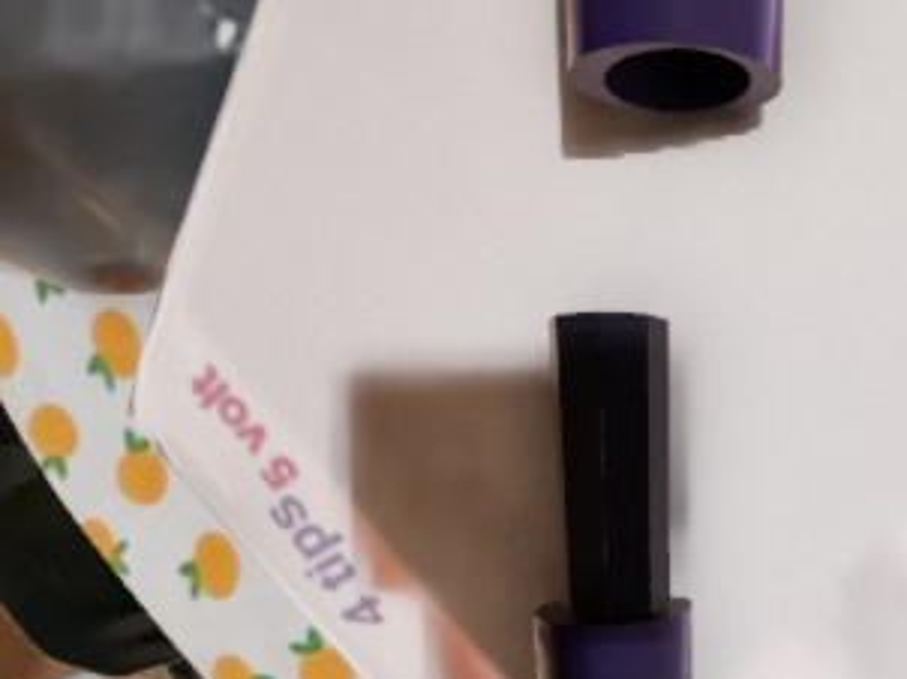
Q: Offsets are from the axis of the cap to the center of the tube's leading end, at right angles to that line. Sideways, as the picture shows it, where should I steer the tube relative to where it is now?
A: Further right

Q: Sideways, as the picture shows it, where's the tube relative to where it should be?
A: Too far left

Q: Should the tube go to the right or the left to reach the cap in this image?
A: The right

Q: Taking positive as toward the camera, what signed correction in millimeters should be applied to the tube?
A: +3.9 mm

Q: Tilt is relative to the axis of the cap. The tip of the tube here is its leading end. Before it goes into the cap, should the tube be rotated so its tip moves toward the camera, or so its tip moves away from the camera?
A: It should be rotated so its tip moves toward the camera.

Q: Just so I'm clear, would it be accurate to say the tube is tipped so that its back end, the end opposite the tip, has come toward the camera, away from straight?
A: Yes

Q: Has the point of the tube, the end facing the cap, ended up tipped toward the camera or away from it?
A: Away from it
